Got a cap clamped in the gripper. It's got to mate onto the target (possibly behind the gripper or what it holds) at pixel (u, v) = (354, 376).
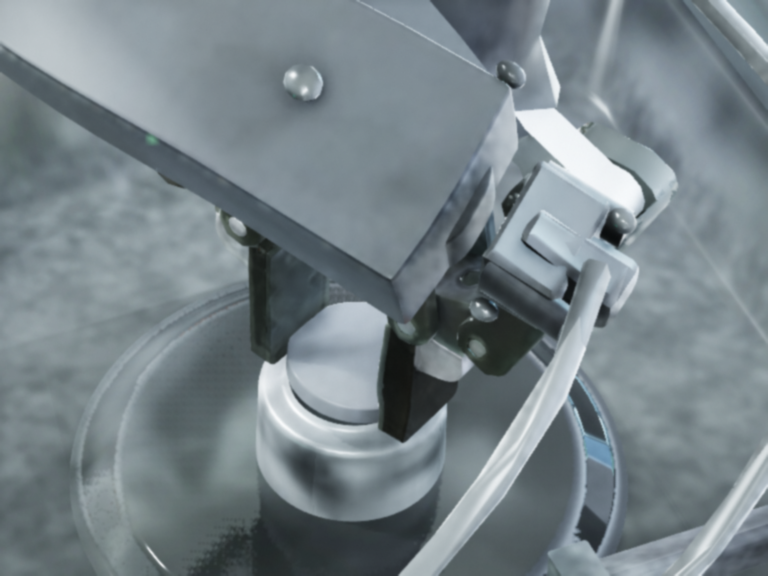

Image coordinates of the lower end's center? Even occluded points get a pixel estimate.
(359, 370)
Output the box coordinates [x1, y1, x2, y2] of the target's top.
[285, 326, 423, 428]
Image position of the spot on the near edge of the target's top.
(351, 429)
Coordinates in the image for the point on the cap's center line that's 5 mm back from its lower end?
(361, 355)
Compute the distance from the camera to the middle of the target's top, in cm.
57.3 cm
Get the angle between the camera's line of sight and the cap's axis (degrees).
43
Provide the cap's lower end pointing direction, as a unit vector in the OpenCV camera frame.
[-0.07, 0.71, 0.70]
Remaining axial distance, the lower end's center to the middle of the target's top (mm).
5 mm
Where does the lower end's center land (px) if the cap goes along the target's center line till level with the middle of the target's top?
(359, 385)
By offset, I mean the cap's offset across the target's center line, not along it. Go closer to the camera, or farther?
Farther.
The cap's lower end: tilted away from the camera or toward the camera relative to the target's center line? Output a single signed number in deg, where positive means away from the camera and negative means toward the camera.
-1
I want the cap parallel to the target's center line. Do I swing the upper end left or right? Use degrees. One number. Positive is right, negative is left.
-2
